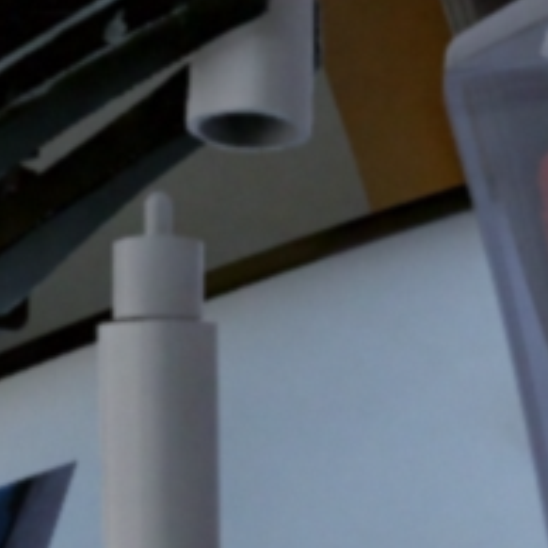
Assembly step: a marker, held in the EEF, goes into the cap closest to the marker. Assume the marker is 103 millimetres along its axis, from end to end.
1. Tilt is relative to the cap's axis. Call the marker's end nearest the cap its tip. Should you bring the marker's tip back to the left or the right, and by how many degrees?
The right, 4°
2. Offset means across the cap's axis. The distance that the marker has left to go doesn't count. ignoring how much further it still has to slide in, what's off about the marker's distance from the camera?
it's too far
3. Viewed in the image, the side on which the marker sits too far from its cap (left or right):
Left
